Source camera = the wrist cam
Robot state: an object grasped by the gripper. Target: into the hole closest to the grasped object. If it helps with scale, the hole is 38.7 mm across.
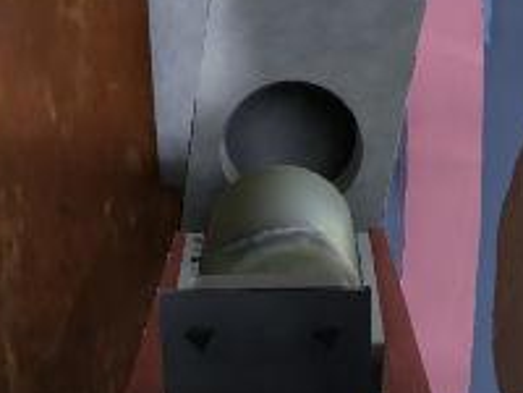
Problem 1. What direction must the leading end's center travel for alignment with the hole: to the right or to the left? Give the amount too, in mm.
4 mm right

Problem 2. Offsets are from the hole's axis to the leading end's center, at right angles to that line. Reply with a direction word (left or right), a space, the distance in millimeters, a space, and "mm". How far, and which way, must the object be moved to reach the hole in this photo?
right 4 mm

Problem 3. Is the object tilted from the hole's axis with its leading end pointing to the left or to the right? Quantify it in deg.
1 deg right

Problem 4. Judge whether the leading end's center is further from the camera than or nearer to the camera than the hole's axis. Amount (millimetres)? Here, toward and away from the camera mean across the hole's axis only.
20 mm further

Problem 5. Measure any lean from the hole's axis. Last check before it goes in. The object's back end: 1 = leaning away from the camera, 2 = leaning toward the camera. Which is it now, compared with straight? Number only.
1

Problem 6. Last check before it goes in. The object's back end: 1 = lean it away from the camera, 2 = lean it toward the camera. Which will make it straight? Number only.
2

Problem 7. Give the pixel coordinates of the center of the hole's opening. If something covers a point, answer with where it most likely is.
[291, 150]

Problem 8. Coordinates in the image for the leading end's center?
[281, 228]

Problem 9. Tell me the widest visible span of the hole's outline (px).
143

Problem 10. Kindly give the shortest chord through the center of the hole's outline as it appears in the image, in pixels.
136

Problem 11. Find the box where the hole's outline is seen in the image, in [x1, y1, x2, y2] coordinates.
[220, 80, 363, 217]

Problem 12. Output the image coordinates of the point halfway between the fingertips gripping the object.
[280, 263]

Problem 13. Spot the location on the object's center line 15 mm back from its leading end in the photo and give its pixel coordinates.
[280, 254]

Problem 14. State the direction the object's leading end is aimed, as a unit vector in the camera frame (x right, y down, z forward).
[0.02, -0.38, 0.92]

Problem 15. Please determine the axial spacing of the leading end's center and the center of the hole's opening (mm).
7

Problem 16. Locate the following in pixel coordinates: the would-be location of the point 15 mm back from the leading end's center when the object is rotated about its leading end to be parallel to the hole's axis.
[281, 251]

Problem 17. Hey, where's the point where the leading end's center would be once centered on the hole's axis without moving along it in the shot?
[292, 159]

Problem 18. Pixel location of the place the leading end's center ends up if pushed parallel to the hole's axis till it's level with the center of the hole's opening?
[281, 218]

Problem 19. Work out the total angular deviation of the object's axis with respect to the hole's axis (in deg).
4
